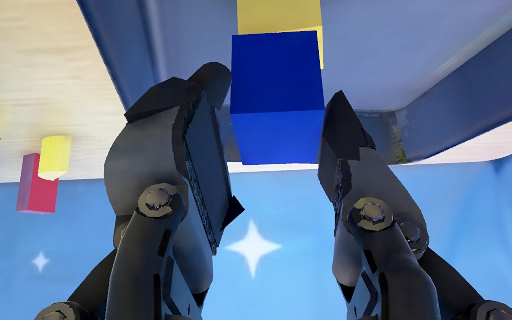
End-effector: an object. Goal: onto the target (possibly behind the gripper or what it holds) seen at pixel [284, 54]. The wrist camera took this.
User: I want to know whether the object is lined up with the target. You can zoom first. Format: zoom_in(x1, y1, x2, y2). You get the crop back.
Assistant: zoom_in(190, 0, 410, 220)
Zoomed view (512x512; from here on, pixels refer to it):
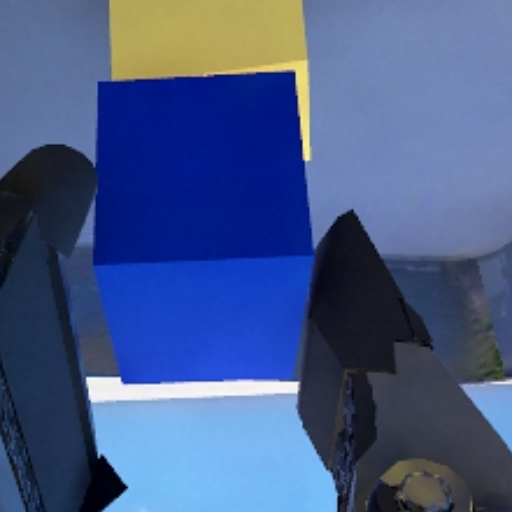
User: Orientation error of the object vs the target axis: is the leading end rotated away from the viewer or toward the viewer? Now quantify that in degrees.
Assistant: 10 degrees away
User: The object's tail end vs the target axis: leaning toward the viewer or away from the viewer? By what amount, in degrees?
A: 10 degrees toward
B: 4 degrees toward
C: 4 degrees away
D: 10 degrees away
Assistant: A
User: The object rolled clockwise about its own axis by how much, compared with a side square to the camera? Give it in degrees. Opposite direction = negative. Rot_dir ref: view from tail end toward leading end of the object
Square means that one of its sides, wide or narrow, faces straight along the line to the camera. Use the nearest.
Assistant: 0
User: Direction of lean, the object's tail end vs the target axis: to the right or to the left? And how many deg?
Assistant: 0 degrees
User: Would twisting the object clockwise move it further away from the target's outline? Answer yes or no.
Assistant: Yes
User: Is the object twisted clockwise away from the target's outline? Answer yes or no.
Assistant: Yes
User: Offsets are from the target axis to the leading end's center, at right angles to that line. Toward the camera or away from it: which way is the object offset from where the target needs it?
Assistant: Away
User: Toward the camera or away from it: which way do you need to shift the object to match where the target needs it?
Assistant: Toward
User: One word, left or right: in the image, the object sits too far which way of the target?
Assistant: left
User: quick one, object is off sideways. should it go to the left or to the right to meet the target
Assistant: to the right
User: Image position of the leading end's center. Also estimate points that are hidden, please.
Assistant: (198, 159)
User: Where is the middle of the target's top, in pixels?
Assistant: (219, 127)
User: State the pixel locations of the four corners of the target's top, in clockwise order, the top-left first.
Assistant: (111, 86), (309, 59), (311, 162), (148, 180)
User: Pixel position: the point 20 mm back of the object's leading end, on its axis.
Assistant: (202, 268)
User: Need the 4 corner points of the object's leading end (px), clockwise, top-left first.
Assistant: (97, 81), (294, 70), (279, 222), (123, 229)
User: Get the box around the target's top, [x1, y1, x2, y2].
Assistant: [111, 59, 311, 180]
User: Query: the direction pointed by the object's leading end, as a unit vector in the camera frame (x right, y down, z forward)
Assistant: [-0.01, -0.90, 0.43]
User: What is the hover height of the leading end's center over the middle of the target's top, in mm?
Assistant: 4.2
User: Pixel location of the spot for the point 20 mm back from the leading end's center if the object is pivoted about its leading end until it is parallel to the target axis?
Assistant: (204, 279)
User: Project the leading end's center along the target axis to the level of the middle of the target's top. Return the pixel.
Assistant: (197, 135)
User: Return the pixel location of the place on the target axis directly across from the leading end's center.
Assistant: (220, 152)
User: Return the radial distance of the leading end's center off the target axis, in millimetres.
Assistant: 4.0
